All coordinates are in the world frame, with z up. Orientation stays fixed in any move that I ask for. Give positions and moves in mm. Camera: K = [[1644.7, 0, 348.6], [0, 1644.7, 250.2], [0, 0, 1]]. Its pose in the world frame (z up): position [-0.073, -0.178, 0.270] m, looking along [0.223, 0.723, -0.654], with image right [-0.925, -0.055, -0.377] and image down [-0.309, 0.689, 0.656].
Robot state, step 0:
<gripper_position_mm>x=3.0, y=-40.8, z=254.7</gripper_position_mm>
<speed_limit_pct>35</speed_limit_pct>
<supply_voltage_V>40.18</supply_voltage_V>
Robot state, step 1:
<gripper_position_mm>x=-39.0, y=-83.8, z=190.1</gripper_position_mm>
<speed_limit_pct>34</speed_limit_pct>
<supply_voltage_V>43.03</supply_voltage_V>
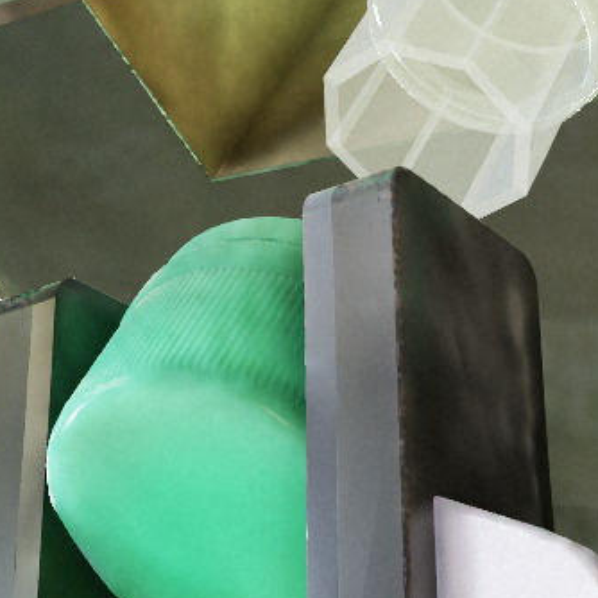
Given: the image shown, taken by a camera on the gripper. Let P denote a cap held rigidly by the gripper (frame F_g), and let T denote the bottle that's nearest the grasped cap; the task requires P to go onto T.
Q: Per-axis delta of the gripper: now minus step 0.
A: x=-42.0, y=-43.0, z=-64.6
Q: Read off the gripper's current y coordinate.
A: -83.8 mm
